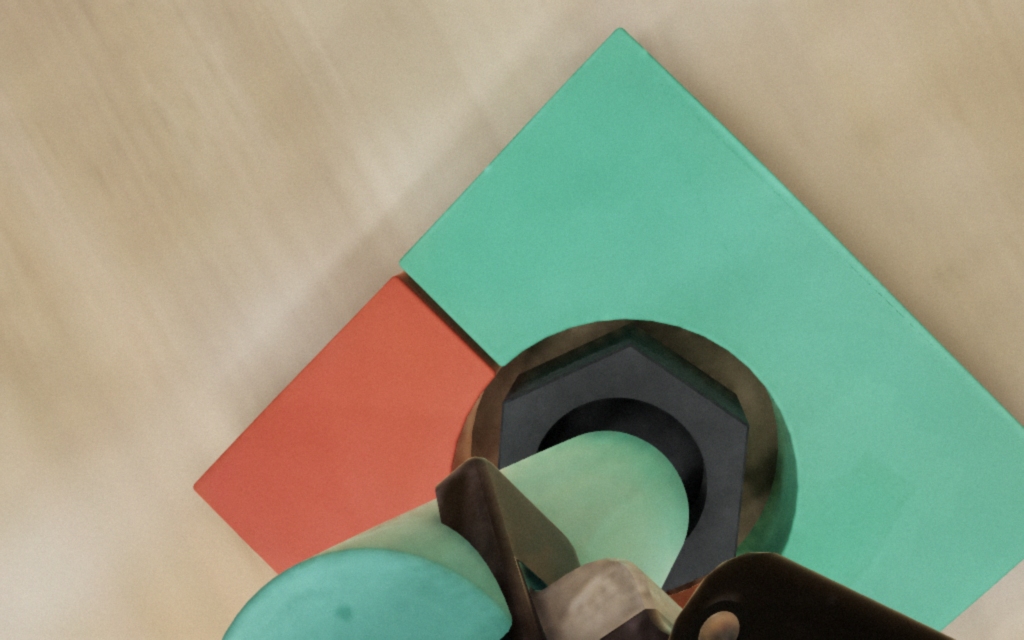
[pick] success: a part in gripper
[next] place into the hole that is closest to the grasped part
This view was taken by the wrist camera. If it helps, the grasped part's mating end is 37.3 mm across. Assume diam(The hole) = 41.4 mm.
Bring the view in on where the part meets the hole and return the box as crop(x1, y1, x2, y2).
crop(350, 190, 800, 640)
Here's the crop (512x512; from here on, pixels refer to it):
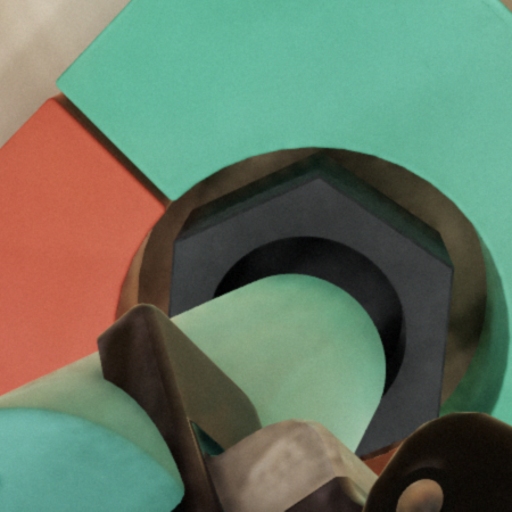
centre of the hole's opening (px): (305, 333)
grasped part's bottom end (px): (294, 364)
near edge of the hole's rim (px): (313, 235)
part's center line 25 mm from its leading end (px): (273, 384)
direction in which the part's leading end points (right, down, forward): [0.24, 0.02, 0.97]
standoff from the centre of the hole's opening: 6 mm
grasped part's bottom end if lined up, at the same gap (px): (305, 342)
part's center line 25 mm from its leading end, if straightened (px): (290, 404)
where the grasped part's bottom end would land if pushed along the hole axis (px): (295, 355)
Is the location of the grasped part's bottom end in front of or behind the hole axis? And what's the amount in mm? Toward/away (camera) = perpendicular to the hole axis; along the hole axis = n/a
5 mm behind
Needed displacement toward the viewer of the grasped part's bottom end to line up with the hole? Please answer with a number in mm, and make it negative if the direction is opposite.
5
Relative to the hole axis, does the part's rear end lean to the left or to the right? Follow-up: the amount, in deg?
8° left
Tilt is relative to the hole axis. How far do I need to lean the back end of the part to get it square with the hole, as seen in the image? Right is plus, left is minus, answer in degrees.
8°
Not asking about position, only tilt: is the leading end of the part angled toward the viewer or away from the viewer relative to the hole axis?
away
